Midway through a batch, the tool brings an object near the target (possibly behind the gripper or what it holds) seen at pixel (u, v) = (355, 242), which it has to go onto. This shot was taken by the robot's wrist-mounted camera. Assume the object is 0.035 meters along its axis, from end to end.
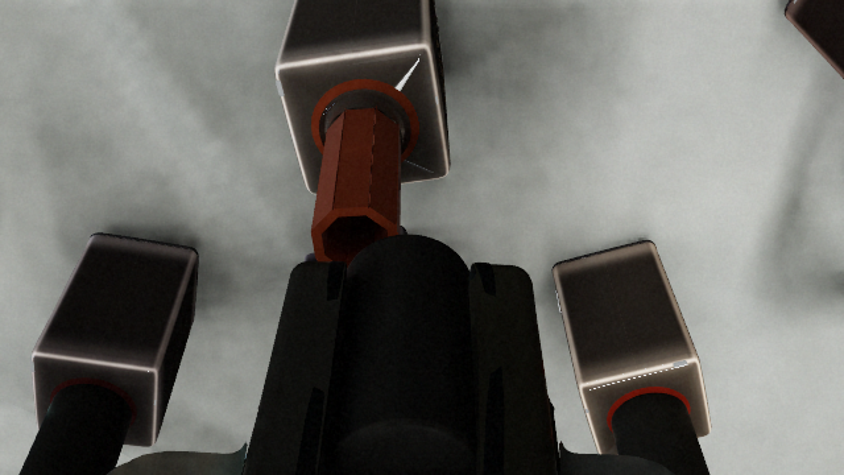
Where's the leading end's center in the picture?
[407, 290]

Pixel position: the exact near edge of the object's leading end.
[411, 233]

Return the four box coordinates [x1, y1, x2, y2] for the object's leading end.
[343, 233, 472, 342]

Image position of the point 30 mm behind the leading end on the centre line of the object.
[406, 454]

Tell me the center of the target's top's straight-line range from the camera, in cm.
11.8 cm

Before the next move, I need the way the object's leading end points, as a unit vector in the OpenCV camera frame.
[-0.01, -0.49, 0.87]

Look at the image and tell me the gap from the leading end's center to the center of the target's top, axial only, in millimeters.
10.1 mm

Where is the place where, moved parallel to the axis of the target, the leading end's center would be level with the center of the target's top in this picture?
[407, 243]

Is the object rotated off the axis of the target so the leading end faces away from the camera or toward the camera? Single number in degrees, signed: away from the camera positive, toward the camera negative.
7

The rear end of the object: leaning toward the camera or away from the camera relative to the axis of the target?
Toward
